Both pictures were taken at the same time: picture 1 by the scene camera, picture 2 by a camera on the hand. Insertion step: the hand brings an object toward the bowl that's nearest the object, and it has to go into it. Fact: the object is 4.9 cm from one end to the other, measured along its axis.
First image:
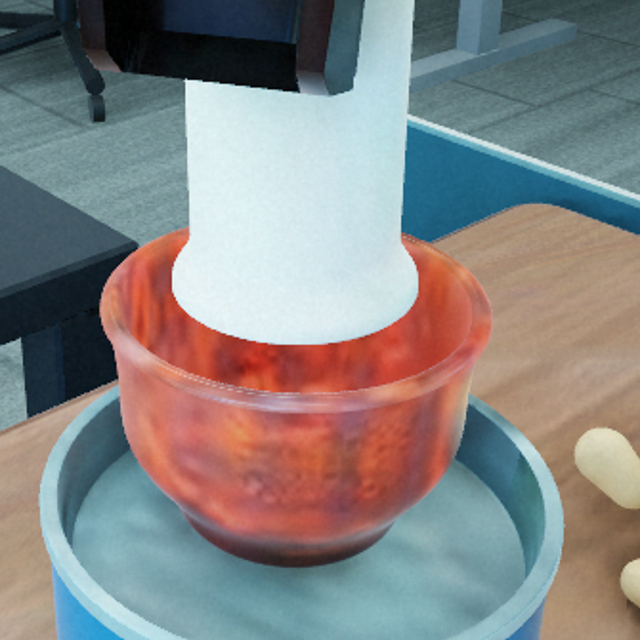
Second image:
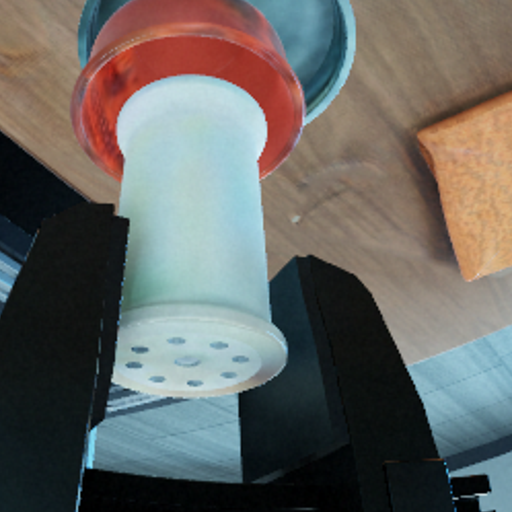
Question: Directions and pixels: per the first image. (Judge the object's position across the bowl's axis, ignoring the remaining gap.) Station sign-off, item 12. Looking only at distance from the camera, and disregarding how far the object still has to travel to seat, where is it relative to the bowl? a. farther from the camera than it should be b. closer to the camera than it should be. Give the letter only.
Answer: b

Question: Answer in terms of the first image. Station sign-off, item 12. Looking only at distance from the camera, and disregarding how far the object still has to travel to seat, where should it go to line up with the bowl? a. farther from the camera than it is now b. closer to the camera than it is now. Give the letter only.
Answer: a
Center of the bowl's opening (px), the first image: (293, 293)
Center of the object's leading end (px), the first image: (293, 283)
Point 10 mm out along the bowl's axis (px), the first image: (295, 219)
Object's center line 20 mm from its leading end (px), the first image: (295, 128)
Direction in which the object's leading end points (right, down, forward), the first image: [0.04, 0.91, 0.42]
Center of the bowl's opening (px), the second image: (187, 124)
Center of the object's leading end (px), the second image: (191, 131)
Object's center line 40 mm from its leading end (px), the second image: (188, 312)
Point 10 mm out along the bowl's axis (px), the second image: (187, 161)
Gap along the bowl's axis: 1.8 mm
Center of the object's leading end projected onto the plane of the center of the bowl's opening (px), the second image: (191, 125)
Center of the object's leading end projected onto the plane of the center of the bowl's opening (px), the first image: (293, 296)
